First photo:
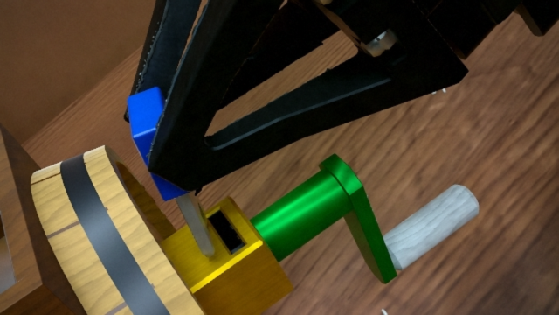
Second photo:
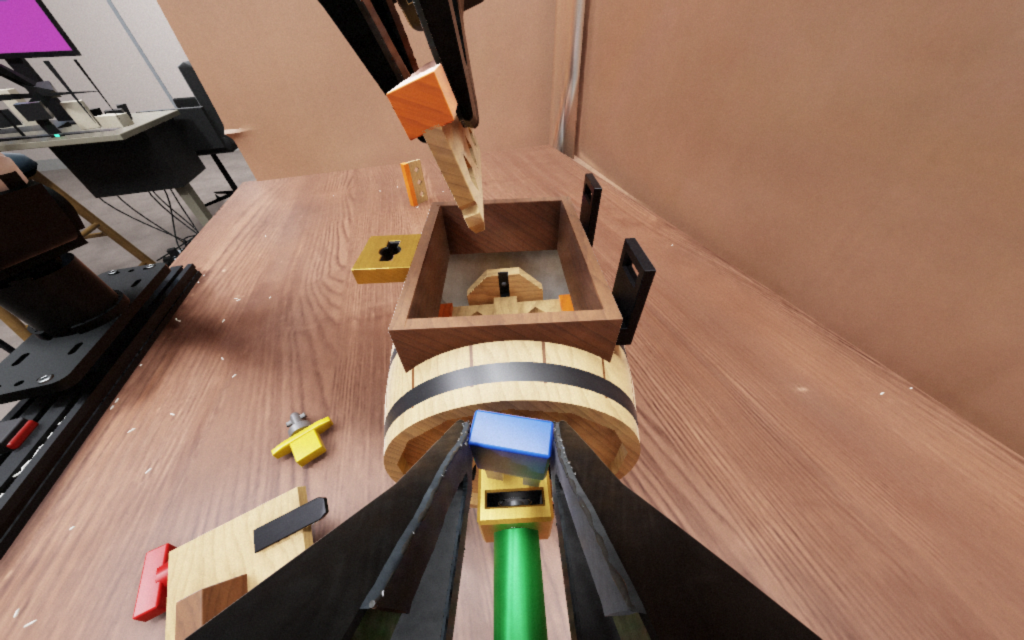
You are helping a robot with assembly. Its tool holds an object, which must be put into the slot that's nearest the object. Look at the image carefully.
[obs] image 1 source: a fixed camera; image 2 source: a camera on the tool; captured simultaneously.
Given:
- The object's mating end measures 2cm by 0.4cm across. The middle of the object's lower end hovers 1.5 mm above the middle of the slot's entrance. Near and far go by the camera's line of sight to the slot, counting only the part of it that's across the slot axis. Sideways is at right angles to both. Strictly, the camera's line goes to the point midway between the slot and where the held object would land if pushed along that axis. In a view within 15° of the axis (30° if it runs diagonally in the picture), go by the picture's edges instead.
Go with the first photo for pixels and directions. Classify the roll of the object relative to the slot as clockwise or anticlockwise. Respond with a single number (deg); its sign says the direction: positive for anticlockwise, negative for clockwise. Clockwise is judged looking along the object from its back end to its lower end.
-12

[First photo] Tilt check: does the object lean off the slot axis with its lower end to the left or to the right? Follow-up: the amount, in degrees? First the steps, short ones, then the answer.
Lower end at x=206, y=237
50 mm back along its center line: x=146, y=112
If it were straight, that would be at x=125, y=124
The difference has a component of 24.7 px to the right
At about 3.76 px/mm, that's 24.7 / 3.76 = 6.6 mm
Its back end leans asin(6.6 / 50) = 8° that way, so its lower end points to the left
Answer: Left, 8 degrees

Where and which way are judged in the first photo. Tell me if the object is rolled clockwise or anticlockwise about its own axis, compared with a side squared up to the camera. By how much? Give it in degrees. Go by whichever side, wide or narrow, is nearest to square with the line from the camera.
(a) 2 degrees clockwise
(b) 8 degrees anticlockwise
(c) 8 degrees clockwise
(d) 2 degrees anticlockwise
c

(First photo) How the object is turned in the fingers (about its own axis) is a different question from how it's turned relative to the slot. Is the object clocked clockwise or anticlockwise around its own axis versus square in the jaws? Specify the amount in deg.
Clockwise, 9 degrees

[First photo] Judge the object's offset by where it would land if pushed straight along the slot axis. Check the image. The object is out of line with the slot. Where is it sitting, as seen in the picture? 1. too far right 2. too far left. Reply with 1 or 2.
2
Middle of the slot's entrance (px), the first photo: x=224, y=229
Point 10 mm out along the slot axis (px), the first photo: x=211, y=209
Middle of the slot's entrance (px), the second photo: x=514, y=497
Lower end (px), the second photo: x=513, y=478
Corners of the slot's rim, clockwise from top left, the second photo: x=486, y=491, x=542, y=488, x=543, y=504, x=486, y=507
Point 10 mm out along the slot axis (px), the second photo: x=513, y=488
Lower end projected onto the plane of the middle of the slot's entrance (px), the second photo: x=513, y=480
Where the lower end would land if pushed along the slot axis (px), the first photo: x=208, y=240

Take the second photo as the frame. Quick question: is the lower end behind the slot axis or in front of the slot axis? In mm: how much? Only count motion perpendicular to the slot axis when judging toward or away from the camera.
Behind, 6.2 mm

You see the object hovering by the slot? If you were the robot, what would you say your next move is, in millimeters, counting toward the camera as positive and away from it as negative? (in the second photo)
+6.2 mm
